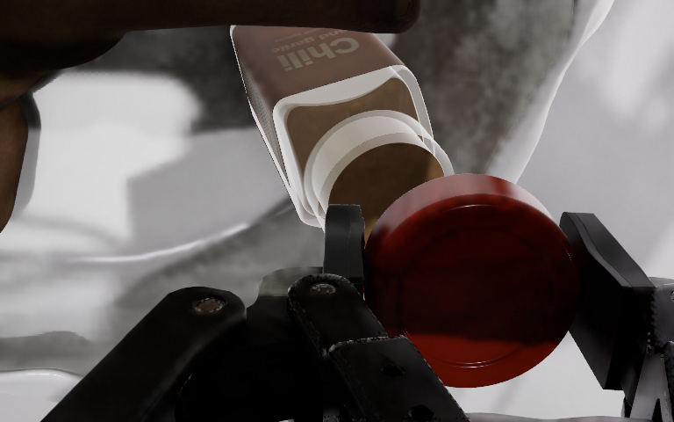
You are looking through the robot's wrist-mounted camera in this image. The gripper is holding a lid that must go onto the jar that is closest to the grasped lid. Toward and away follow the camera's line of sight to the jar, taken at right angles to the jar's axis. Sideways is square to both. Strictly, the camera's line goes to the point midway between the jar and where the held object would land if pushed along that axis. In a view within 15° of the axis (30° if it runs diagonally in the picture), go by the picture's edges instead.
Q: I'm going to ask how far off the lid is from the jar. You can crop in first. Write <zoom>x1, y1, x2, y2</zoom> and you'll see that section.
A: <zoom>190, 0, 610, 420</zoom>
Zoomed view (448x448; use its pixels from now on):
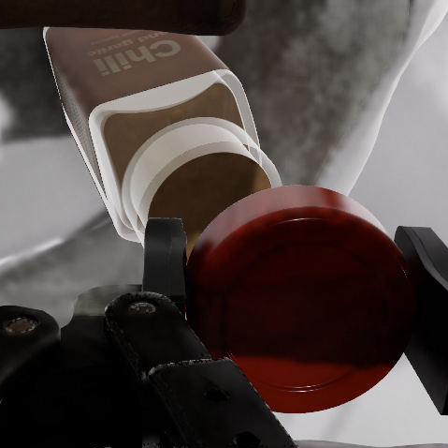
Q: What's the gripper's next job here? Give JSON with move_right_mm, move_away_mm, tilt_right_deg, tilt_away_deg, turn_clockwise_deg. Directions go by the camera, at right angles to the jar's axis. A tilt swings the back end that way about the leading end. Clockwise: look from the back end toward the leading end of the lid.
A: {"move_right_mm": -4.9, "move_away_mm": 1.1, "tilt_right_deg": 6, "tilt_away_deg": 19, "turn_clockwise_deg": 0}
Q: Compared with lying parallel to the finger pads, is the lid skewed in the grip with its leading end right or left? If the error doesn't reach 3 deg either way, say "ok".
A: ok
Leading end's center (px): (290, 285)
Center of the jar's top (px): (211, 211)
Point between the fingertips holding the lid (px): (284, 261)
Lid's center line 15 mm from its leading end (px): (303, 318)
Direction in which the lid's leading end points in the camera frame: [-0.01, -0.34, 0.94]
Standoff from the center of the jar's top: 37.8 mm
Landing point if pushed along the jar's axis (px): (226, 197)
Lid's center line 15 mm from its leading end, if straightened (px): (322, 330)
